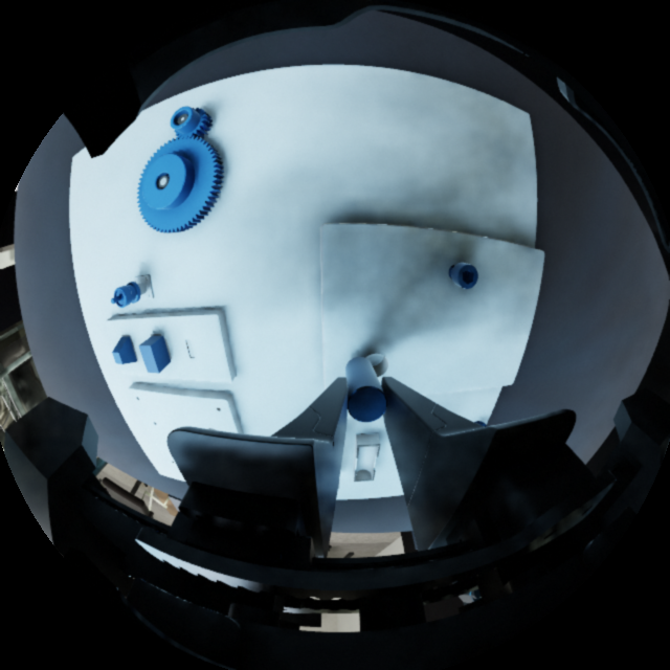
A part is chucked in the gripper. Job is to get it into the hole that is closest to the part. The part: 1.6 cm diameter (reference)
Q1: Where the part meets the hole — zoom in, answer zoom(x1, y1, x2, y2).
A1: zoom(310, 330, 450, 470)
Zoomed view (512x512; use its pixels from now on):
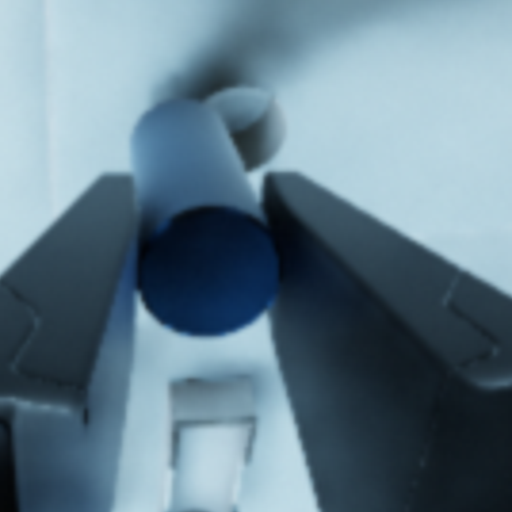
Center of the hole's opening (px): (237, 132)
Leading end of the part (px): (179, 146)
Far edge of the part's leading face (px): (191, 191)
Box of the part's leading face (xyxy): [129, 97, 228, 193]
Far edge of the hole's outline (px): (246, 173)
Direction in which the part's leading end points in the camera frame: [0.03, -0.15, 0.99]
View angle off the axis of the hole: 32.4°
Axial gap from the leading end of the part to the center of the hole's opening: 4.4 mm
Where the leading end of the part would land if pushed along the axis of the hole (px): (176, 132)

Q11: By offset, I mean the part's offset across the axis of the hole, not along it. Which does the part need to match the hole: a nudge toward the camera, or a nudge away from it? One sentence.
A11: It needs a nudge away from the camera.

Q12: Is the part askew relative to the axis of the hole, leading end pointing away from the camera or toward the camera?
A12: Away
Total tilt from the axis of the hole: 15.2°
